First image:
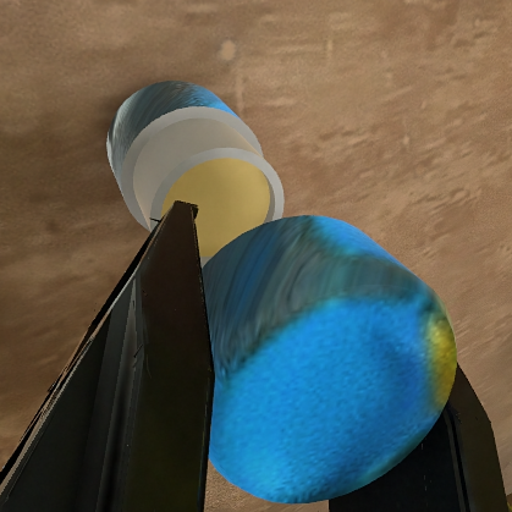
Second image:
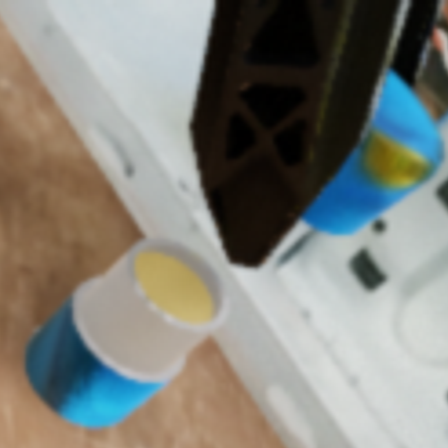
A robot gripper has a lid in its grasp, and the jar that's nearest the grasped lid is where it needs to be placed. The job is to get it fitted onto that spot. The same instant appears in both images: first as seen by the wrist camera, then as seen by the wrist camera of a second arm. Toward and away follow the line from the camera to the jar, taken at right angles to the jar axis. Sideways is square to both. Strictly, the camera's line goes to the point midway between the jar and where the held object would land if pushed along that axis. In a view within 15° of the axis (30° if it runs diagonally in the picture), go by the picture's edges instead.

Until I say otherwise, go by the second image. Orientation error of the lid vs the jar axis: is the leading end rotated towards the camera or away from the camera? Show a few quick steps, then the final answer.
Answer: Leading end at (297, 173)
10 mm back along its center line: (343, 136)
If it were straight, that would be at (338, 135)
The difference has a component of 3.3 px away from the camera
At about 2.68 px/mm, that's 3.3 / 2.68 = 1.2 mm
Its tail end leans asin(1.2 / 10) = 7° that way, so its leading end points towards the camera
Answer: towards

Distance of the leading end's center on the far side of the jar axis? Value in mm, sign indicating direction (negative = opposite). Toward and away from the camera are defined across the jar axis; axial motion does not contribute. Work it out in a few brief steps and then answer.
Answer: The second image: leading end at (297, 173), jar at (178, 283)
The first image: leading end at (289, 320), jar at (220, 213)
Let g be the gap along the axis, d the offset away from the second image's camera, and s the offset downward in the second image
s ≈ -0.1 mm
In the second image it looks 29.2 mm out along the axis: 0.84 g + 0.55 d = 29.2
In the first image it looks 18.4 mm out along the axis: 0.54 g - 0.7 d - 0.46 s = 18.4
Solving: g = 34.5 mm, d = 0.4 mm
Answer: 0.4
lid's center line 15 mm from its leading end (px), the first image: (332, 383)
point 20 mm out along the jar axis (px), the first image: (257, 267)
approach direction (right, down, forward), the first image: [-0.43, -0.50, 0.75]
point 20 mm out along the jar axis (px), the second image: (243, 223)
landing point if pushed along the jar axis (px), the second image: (179, 282)
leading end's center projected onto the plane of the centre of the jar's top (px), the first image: (218, 212)
